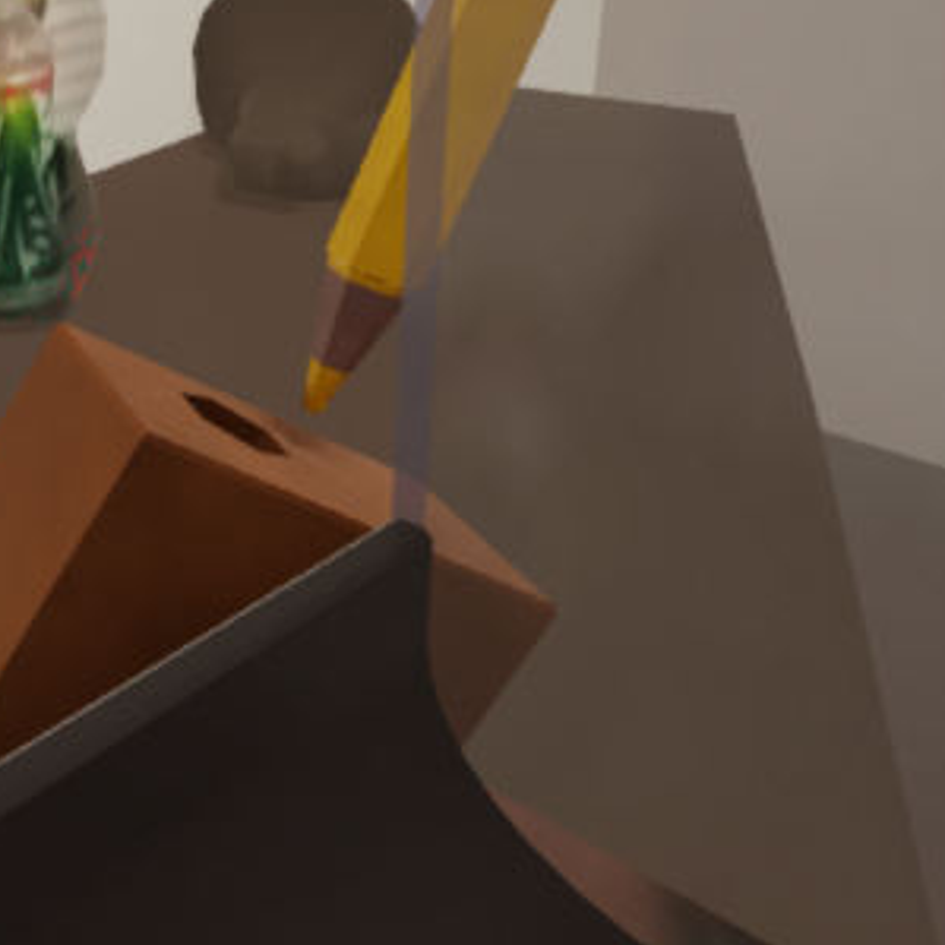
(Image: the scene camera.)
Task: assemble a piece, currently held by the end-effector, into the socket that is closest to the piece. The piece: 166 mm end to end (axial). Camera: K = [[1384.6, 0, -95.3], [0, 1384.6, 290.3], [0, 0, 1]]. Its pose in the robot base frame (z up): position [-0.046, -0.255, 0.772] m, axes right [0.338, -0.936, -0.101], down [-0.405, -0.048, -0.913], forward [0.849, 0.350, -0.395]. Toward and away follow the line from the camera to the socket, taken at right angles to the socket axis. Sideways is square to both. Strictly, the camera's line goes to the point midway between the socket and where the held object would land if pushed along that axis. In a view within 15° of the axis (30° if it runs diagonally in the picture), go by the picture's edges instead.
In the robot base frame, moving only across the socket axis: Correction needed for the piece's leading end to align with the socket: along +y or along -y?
+y

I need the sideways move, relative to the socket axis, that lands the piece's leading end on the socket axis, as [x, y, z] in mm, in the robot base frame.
[-3.5, 3.6, 3.4]
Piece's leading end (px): (310, 410)

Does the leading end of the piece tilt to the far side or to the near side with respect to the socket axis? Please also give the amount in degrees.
7° to the far side

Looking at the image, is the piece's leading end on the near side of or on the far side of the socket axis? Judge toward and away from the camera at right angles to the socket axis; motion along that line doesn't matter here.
Far side
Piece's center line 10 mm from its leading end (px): (363, 292)

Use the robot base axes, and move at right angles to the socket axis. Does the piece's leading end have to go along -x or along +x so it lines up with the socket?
-x
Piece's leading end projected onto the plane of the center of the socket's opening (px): (289, 444)
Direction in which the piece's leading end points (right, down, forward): [-0.30, 0.90, 0.30]
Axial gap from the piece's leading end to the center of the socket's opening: 3.1 mm

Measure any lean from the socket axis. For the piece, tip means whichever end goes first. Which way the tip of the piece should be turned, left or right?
It should be turned to the left.

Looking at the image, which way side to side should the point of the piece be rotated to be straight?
Left
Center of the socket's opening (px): (235, 424)

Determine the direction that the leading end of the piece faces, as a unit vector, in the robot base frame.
[-0.21, 0.35, -0.91]
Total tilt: 10°
